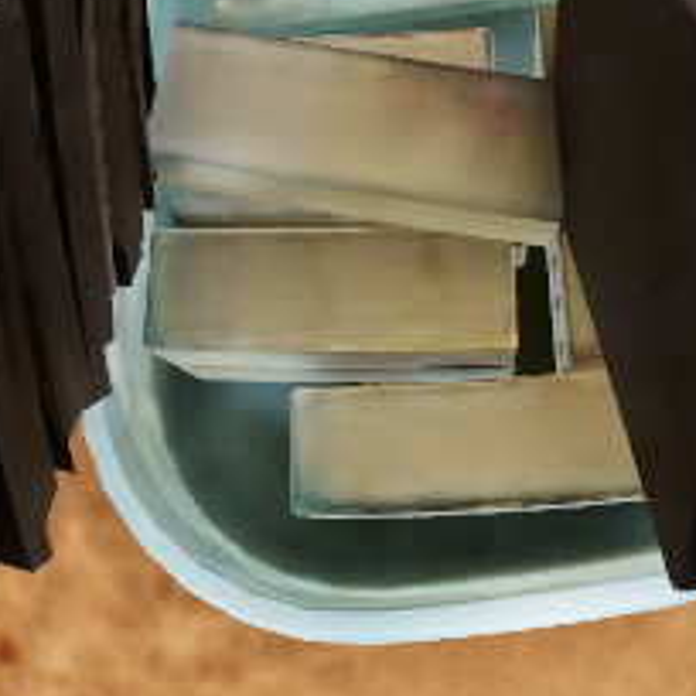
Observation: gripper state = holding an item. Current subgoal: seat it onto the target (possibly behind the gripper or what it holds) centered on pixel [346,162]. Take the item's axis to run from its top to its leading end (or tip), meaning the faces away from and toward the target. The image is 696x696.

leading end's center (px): [359, 149]
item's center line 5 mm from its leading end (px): [360, 126]
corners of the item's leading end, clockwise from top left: [186, 54], [561, 114], [547, 246], [152, 179]
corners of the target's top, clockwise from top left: [175, 107], [526, 96], [532, 217], [165, 224]
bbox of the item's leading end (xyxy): [152, 54, 561, 246]
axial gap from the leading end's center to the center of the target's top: 8.0 mm
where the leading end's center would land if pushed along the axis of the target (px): [370, 179]
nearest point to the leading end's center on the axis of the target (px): [334, 131]

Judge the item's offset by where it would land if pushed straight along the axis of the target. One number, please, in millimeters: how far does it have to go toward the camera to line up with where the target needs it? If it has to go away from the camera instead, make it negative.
-2.3 mm

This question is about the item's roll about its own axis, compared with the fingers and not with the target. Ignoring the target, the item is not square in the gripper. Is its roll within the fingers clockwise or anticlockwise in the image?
Clockwise

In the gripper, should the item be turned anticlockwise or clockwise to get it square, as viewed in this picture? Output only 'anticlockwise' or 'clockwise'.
anticlockwise

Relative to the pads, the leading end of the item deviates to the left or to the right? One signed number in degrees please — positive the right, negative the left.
0

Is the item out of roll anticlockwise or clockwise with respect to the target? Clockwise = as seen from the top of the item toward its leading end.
clockwise

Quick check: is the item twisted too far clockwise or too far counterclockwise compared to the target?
clockwise

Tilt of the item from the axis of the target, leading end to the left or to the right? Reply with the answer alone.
left

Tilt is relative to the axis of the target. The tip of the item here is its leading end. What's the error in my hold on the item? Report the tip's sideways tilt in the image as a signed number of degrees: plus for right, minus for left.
-7°
